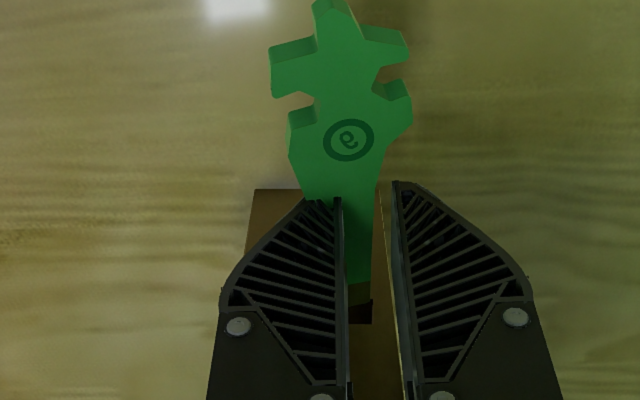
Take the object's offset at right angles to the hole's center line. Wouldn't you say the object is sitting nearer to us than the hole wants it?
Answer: Yes
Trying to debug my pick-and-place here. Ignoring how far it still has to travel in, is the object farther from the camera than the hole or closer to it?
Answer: Closer
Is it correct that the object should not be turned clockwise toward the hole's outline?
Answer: No
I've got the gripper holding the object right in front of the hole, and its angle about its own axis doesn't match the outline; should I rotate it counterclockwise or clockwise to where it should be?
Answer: Rotate it 8° clockwise.
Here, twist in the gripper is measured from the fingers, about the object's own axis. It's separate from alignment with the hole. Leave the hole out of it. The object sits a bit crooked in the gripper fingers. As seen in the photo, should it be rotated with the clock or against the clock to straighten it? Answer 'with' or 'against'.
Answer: with
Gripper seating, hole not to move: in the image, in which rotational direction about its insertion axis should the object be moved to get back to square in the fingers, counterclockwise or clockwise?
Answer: Clockwise
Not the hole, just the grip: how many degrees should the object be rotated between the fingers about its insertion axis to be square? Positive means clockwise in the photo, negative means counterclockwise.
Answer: 8°
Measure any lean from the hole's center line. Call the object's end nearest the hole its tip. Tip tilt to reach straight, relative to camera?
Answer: 10° toward the camera.
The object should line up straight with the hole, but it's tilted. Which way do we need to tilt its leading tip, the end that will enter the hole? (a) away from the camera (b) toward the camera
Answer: b
